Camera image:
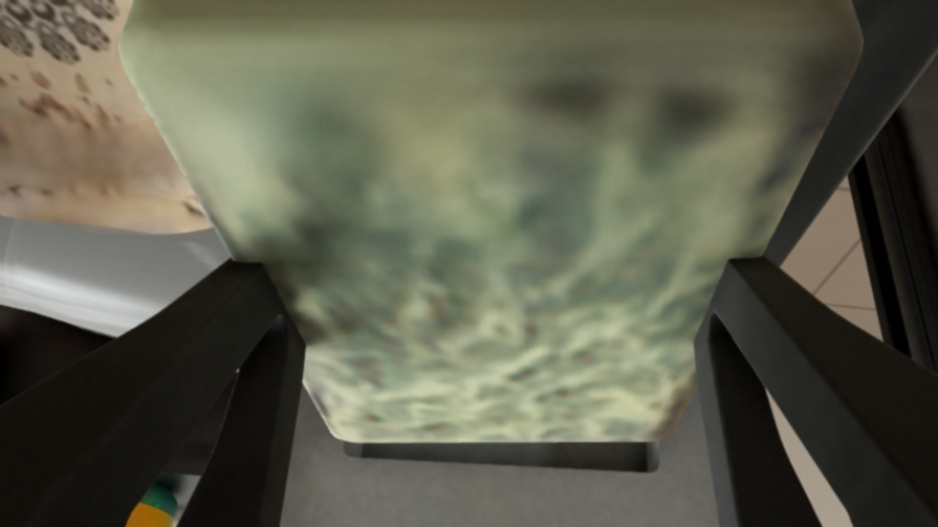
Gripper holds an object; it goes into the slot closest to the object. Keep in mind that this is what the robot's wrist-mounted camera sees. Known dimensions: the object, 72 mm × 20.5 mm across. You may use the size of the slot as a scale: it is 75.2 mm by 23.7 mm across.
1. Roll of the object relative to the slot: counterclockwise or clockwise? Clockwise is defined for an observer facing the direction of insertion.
counterclockwise
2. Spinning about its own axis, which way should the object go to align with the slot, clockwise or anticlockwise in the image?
It should go clockwise.
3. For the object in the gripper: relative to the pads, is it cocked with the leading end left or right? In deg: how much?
1 degree left
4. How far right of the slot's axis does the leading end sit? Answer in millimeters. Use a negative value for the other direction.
0
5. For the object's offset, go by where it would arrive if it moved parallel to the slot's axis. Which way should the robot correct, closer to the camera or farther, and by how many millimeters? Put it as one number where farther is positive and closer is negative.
+4 mm
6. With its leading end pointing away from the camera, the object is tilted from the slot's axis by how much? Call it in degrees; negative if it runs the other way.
+1
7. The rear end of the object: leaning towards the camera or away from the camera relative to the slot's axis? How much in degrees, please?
1 degree towards
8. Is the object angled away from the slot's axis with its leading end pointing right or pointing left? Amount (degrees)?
1 degree left
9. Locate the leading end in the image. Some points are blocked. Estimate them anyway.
(502, 401)
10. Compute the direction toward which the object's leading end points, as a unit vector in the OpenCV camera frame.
[0.01, 0.50, 0.87]
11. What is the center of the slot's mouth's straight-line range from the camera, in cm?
19.1 cm
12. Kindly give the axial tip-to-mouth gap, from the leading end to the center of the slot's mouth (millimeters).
19
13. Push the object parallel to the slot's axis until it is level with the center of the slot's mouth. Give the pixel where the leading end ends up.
(504, 432)
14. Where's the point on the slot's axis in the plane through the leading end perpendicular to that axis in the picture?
(500, 385)
